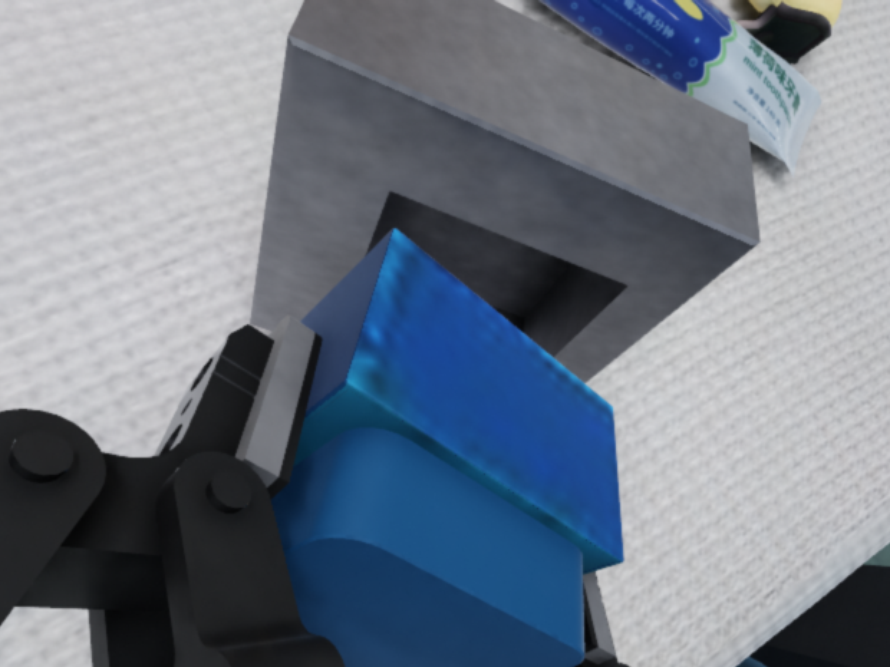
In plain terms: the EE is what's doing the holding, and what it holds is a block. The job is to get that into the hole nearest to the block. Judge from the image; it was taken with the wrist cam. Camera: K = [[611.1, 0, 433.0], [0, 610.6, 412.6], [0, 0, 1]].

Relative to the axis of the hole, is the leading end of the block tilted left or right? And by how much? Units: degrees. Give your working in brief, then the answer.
Leading end at [414, 396]
50 mm back along its center line: [371, 602]
If it were straight, that would be at [367, 617]
The difference has a component of 2.8 px right
At about 5.38 px/mm, that's 2.8 / 5.38 = 0.5 mm
Its rear end leans asin(0.5 / 50) = 1° that way, so its leading end points left
Answer: Left, 1 deg
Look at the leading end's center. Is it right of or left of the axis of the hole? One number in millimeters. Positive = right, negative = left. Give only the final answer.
-8.4
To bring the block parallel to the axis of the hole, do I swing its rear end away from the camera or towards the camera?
Away
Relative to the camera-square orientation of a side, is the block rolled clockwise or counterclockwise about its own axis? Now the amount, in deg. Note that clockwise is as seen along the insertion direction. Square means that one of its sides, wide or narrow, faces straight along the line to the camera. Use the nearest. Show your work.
Across its leading end, its midline runs from [301, 319] to [508, 459]
Square to the camera, that would run from [281, 368] to [546, 424]
So it's rolled about 32° clockwise
Answer: Clockwise, 32 deg
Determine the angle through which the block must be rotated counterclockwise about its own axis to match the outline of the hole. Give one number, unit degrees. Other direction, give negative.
20
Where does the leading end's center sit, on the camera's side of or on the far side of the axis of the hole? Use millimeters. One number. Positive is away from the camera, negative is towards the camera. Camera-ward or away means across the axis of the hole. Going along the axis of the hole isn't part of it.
-20.0
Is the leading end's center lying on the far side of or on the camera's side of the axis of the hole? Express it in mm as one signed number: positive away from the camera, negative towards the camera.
-20.0
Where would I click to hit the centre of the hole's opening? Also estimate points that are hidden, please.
[464, 312]
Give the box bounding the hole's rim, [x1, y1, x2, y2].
[335, 190, 628, 394]
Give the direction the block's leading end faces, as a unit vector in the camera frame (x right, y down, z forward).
[0.14, -0.76, 0.64]
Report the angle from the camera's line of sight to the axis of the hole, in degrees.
53 deg
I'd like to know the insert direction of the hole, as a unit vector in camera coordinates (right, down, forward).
[0.17, -0.87, 0.46]
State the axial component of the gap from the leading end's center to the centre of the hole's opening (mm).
41.6 mm
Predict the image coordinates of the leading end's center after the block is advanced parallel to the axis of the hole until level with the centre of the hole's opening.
[443, 260]
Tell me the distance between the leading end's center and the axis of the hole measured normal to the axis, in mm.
21.7 mm
